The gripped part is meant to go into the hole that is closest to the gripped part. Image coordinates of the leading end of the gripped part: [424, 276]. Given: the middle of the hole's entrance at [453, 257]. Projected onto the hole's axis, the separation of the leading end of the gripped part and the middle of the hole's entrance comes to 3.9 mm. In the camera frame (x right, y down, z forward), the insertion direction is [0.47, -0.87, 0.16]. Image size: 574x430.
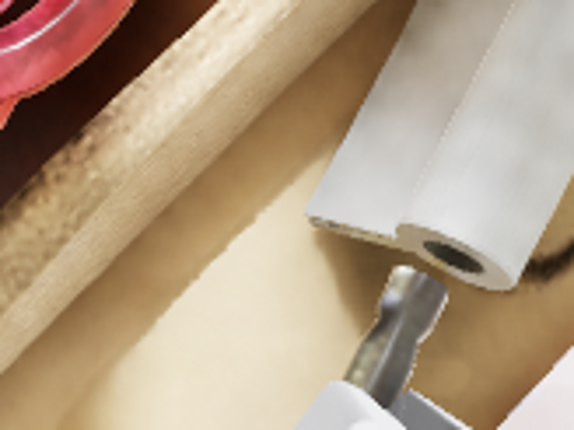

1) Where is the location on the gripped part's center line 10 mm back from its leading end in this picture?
[384, 356]
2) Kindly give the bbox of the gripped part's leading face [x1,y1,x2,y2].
[397, 261, 451, 290]
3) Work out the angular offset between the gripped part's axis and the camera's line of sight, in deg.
75
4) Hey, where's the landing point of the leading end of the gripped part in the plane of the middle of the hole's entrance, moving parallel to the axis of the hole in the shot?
[440, 245]
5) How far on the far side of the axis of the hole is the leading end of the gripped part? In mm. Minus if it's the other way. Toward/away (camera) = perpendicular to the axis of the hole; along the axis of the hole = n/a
-2
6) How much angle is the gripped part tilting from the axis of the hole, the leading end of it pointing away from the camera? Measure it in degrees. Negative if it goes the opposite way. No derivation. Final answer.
+1
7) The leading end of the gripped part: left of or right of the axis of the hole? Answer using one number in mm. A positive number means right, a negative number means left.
-2
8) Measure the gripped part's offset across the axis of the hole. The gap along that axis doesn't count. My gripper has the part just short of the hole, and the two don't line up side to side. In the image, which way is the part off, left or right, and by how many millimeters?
Left, 2 mm
